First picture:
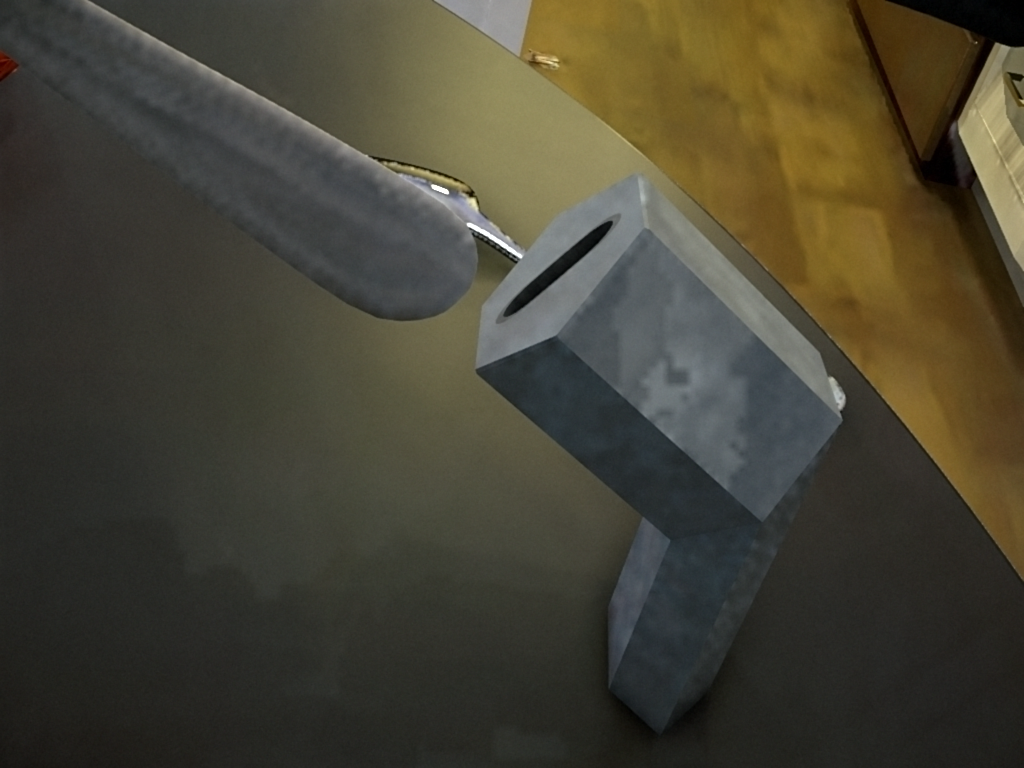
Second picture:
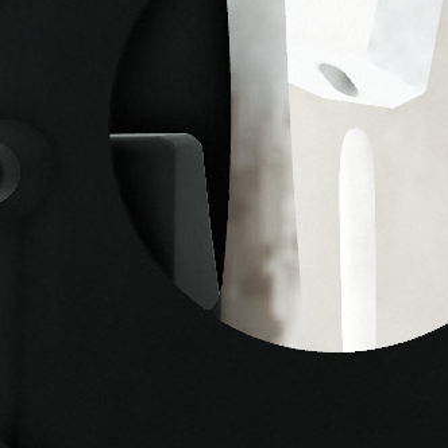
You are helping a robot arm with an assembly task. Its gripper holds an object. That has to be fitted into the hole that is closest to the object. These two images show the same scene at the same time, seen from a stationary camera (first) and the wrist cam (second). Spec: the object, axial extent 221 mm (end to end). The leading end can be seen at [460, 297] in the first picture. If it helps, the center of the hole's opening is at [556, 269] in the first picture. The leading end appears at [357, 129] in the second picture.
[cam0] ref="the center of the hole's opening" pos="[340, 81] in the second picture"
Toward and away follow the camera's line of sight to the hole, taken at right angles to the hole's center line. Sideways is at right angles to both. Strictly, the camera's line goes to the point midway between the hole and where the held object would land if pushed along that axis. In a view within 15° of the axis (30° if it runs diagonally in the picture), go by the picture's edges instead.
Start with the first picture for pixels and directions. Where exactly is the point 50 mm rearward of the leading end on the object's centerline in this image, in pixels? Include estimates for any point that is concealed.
[155, 102]
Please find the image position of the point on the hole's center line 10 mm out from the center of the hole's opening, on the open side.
[508, 224]
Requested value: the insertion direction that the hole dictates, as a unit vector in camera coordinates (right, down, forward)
[0.70, 0.61, 0.36]
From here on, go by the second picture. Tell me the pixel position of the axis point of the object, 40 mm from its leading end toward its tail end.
[359, 311]
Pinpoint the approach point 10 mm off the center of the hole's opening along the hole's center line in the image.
[329, 125]
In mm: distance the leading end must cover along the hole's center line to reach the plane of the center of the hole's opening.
7.5 mm
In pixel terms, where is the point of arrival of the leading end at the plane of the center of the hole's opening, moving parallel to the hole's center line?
[364, 99]
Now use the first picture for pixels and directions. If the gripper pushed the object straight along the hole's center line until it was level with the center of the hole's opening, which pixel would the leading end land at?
[496, 329]
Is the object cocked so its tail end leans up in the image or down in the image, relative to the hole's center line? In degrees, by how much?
Down, 8°
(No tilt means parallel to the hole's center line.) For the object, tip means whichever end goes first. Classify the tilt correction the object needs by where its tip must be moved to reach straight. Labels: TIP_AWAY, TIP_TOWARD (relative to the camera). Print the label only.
TIP_TOWARD
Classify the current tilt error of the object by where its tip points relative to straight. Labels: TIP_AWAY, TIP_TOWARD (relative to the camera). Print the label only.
TIP_AWAY
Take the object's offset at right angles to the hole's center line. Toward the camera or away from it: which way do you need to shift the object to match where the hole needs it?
Toward
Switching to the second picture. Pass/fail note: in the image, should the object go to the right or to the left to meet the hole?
To the left
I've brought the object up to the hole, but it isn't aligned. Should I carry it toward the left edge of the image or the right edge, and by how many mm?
The left edge, 6.4 mm
